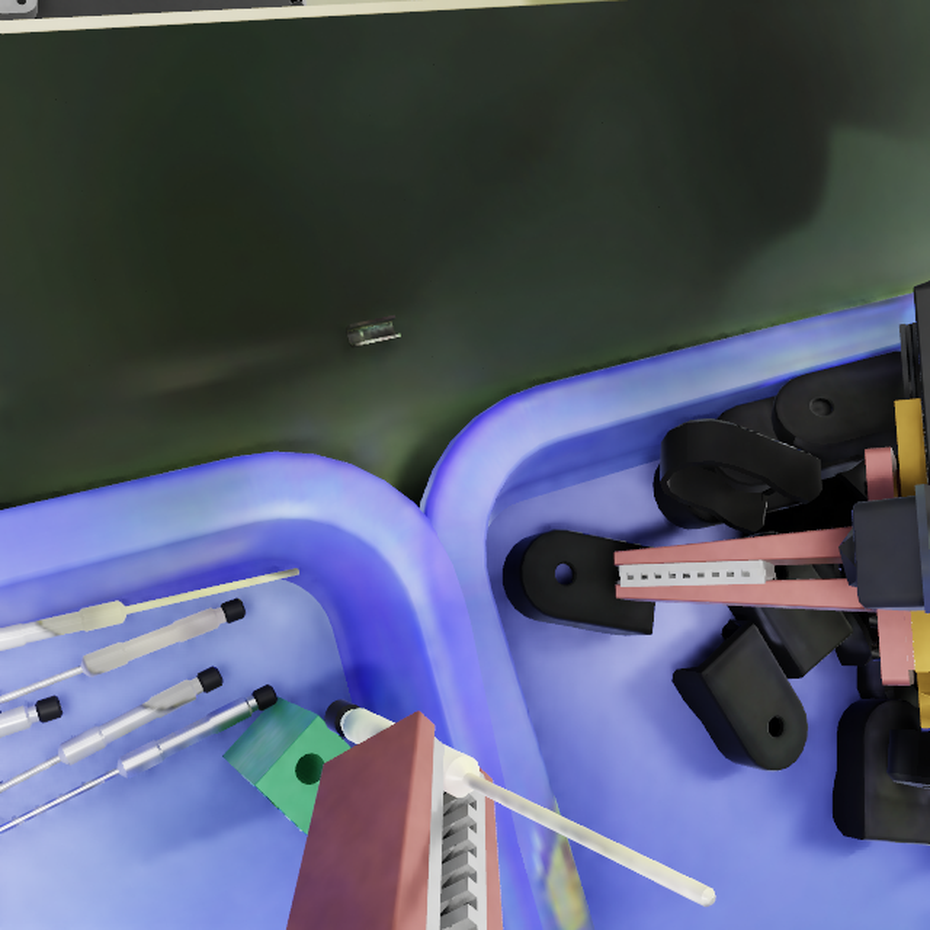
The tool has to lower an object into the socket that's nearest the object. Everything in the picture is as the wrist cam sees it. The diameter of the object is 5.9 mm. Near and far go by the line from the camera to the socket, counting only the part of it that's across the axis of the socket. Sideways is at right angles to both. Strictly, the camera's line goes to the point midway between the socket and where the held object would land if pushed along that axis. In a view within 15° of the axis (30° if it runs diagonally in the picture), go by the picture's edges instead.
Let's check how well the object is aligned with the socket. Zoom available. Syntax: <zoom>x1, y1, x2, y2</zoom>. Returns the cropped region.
<zoom>180, 460, 510, 790</zoom>
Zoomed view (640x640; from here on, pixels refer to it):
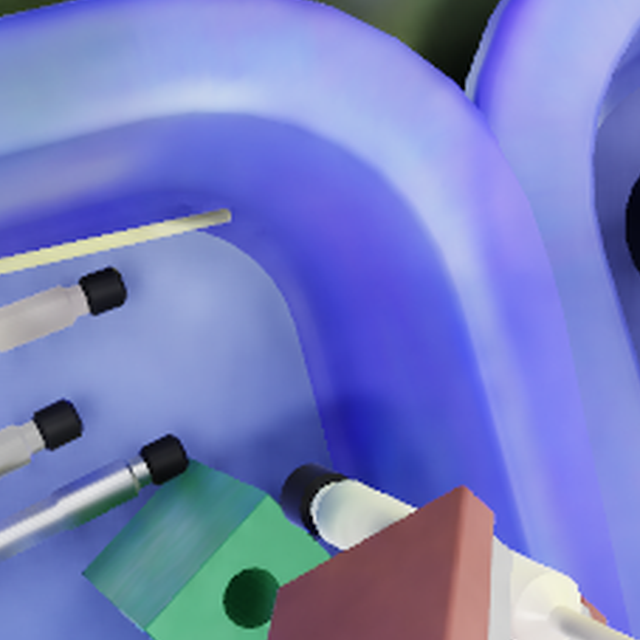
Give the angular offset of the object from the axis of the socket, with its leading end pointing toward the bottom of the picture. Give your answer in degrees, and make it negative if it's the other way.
0
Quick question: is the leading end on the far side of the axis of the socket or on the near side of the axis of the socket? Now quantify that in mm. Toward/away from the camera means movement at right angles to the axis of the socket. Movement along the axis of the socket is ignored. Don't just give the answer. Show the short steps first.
Leading end at (305, 493), socket at (252, 598)
Gap along the axis ≈ 54.6 mm
Pushed straight in, it lands at (180, 440)
Its miss has a component of 139.9 px to the near side
Scale that way ≈ 8.12 px/mm
Offset = 139.9 / 8.12 = 17.2 mm
Answer: 17.2 mm to the near side
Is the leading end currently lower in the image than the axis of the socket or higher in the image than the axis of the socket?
Higher
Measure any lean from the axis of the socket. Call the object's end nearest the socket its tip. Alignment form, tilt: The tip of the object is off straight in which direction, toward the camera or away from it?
The tip is off straight by 12° toward the camera.
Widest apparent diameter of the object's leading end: 65 px
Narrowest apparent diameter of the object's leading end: 55 px
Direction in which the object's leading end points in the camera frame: [-0.54, 0.00, 0.84]
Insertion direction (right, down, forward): [-0.39, 0.11, 0.91]
